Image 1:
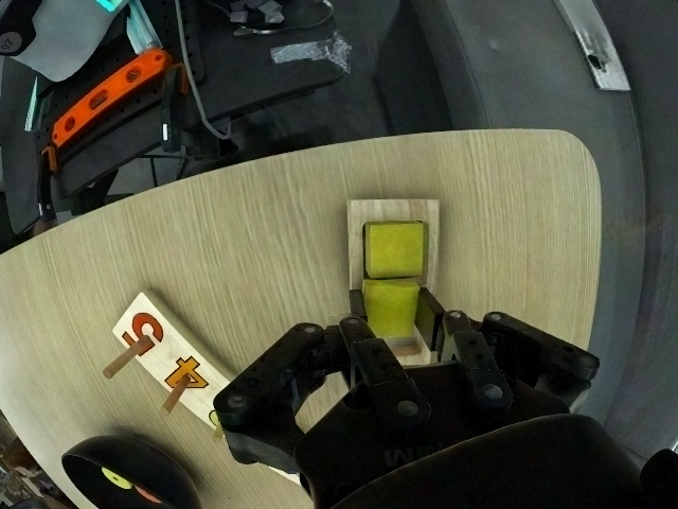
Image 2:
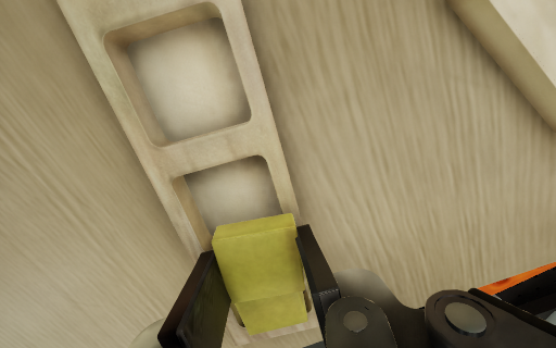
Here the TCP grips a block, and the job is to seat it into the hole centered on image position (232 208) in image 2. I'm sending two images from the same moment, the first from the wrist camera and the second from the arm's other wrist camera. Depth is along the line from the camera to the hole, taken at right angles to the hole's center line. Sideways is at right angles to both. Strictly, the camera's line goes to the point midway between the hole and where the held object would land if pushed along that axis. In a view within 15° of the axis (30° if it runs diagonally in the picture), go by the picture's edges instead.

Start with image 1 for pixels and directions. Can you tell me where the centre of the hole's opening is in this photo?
(394, 331)
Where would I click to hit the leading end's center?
(386, 305)
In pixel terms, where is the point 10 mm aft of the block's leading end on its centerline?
(389, 312)
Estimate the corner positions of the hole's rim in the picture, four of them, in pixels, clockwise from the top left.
(364, 306), (426, 301), (421, 354), (363, 359)
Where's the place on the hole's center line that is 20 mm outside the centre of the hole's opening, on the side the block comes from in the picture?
(402, 347)
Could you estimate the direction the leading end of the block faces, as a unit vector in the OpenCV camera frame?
[-0.03, -0.21, 0.98]
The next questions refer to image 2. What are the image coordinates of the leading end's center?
(261, 249)
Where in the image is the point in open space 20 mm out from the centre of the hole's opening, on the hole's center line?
(222, 237)
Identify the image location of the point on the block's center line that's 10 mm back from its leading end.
(261, 266)
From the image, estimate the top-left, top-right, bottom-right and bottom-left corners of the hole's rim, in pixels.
(168, 178), (264, 152), (288, 233), (205, 255)
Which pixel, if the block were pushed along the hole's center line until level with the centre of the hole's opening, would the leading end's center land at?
(261, 243)
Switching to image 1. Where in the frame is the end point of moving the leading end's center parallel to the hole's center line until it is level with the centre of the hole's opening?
(385, 302)
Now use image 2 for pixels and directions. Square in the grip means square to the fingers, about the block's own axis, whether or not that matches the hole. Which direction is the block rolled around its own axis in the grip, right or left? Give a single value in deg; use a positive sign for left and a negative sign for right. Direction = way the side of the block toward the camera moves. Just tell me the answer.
-6
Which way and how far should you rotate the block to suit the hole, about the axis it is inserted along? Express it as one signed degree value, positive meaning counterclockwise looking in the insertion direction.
+6°
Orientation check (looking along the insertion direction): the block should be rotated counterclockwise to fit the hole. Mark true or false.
True
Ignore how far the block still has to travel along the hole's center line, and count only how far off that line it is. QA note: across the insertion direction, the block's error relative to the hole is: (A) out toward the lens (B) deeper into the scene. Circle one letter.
B
